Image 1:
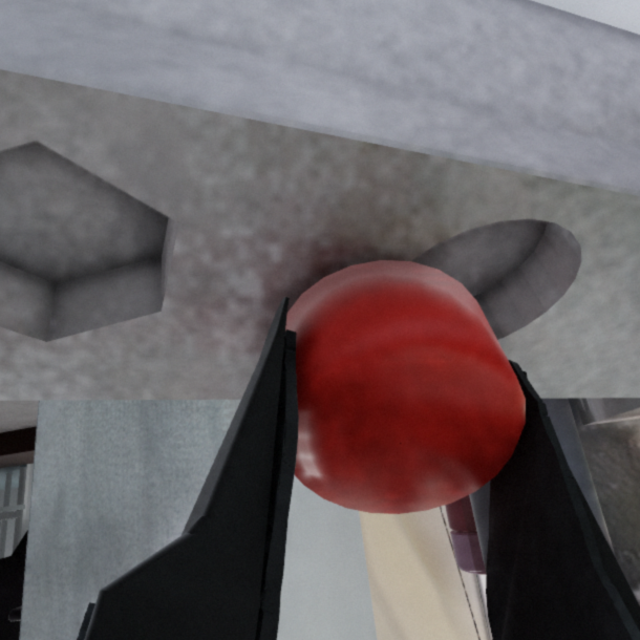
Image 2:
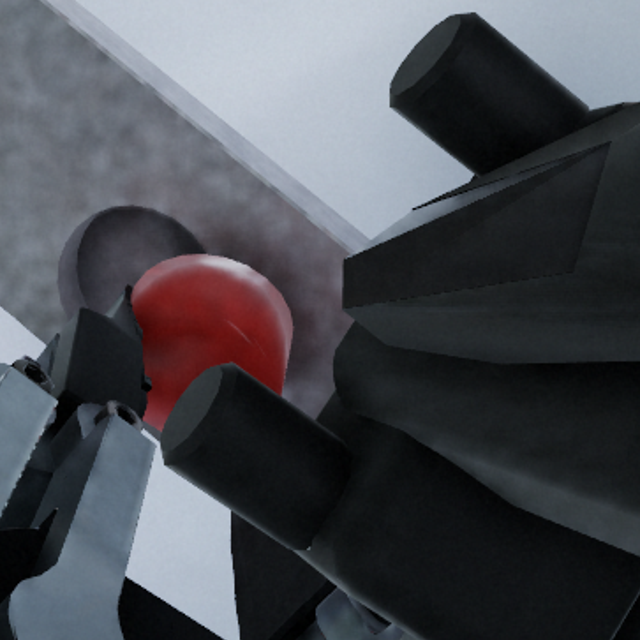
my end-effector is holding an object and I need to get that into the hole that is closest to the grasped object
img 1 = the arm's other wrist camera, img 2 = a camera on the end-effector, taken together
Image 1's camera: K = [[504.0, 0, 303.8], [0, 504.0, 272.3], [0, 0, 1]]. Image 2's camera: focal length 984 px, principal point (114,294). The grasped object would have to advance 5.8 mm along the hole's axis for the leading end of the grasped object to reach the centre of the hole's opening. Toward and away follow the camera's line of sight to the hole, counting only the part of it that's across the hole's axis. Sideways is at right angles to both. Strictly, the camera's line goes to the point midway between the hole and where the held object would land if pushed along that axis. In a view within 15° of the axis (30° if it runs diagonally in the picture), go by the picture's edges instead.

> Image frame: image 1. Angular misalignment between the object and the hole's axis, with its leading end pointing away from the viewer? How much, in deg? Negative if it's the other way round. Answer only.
20.6
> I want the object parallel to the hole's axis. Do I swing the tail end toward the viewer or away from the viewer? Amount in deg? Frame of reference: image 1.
away, 20.6°
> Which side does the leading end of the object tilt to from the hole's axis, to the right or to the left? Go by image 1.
right
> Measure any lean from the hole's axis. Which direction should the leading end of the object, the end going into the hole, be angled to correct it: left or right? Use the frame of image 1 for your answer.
left
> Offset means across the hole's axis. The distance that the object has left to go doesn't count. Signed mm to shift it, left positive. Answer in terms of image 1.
-16.3 mm
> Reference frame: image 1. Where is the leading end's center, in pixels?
(381,349)
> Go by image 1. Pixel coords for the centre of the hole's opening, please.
(476,296)
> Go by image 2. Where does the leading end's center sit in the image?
(209,322)
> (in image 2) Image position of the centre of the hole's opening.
(134,288)
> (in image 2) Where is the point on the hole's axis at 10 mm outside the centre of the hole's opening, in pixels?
(117,303)
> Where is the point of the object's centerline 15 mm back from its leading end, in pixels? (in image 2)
(193,375)
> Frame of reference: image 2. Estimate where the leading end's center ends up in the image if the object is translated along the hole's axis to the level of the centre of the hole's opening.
(217,313)
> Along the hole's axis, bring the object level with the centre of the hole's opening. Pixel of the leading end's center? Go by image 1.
(371,319)
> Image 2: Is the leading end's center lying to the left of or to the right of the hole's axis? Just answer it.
right
